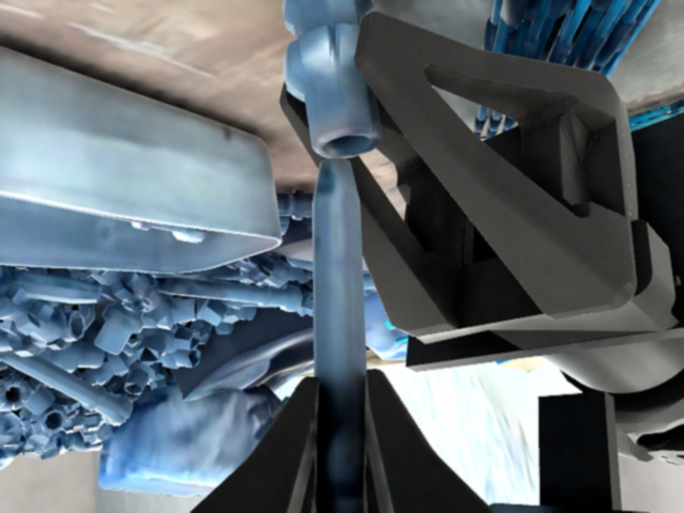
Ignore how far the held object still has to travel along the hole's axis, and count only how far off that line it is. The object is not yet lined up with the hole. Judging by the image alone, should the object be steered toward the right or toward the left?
Toward the right
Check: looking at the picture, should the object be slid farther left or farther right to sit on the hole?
Farther right
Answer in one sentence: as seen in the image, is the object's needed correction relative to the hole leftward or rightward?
Its needed correction is rightward.
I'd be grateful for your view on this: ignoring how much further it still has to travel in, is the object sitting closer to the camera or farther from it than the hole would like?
farther
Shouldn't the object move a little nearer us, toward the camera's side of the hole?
Yes
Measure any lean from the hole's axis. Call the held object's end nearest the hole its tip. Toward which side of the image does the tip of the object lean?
Right
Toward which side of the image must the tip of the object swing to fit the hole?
Left
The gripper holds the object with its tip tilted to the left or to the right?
The tip is tilted to the right.
